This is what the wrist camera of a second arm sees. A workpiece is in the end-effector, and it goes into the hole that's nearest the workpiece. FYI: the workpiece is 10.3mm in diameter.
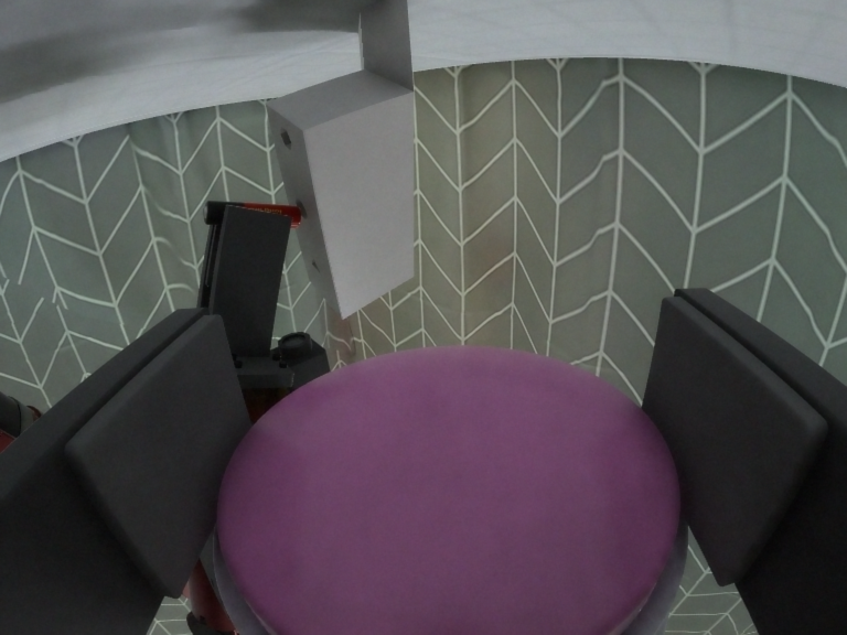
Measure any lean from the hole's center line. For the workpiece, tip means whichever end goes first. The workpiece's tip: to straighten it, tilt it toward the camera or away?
Toward, by 13°.
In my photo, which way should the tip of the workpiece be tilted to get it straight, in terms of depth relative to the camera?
Toward the camera
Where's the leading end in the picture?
[297, 217]
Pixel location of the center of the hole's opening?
[301, 208]
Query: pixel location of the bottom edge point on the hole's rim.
[306, 219]
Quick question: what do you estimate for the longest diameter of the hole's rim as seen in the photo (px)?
23
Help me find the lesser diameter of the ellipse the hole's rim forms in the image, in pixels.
6
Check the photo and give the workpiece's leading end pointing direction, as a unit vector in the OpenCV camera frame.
[0.75, -0.05, 0.65]
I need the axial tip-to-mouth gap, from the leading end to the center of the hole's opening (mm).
3
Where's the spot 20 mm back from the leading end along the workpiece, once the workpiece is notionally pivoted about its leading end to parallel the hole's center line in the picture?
[259, 237]
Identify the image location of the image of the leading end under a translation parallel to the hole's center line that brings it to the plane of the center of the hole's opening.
[303, 214]
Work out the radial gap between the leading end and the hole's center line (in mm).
3
